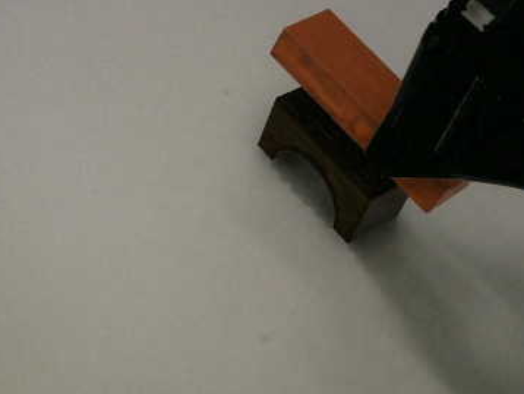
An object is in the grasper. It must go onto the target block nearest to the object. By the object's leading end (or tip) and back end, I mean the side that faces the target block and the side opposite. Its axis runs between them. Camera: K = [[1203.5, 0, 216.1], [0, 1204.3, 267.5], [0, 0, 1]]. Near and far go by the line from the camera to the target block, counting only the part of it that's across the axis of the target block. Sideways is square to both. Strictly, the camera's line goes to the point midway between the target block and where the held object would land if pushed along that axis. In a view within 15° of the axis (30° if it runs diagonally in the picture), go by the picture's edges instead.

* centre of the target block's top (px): (348, 134)
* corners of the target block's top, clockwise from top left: (274, 96), (327, 73), (424, 173), (371, 201)
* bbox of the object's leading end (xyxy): [268, 33, 466, 215]
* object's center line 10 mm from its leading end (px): (379, 103)
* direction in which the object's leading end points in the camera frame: [-0.37, 0.57, 0.73]
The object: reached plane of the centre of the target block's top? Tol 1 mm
no
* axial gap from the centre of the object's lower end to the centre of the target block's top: 12 mm
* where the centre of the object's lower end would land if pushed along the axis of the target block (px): (357, 141)
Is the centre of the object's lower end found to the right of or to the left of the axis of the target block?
right
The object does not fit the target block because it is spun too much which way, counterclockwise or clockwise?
counterclockwise
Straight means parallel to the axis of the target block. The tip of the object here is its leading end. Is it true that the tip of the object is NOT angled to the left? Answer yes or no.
no
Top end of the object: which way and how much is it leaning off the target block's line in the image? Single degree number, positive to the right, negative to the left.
8°
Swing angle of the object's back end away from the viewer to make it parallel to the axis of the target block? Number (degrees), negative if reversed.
-5
